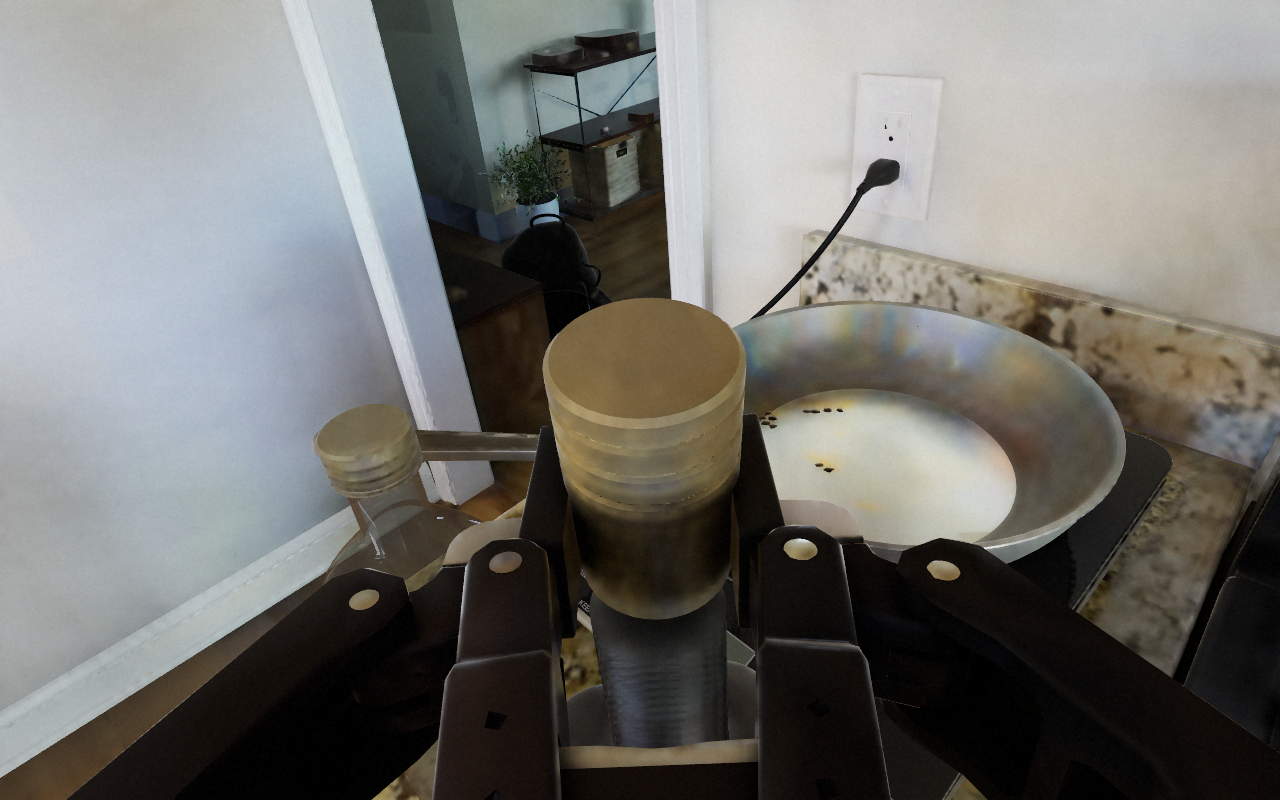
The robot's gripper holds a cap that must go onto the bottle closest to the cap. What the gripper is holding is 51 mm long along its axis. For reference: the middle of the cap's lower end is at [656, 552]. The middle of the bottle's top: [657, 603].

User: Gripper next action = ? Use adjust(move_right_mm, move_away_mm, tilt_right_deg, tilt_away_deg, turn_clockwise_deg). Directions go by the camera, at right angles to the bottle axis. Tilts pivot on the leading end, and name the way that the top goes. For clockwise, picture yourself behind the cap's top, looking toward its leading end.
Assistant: adjust(-0.8, -0.4, -1, 8, 0)
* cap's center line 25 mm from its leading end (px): [651, 468]
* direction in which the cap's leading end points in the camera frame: [0.05, 0.74, 0.67]
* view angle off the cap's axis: 36°
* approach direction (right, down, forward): [0.08, 0.82, 0.57]
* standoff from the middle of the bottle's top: 14.7 mm
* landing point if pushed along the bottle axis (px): [661, 601]
